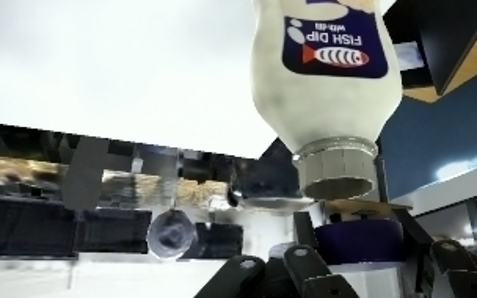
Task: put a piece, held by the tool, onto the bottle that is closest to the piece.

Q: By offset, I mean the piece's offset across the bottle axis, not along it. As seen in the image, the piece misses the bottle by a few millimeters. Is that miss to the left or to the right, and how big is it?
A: To the right, 5.2 mm

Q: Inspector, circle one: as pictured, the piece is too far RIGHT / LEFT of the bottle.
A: Right
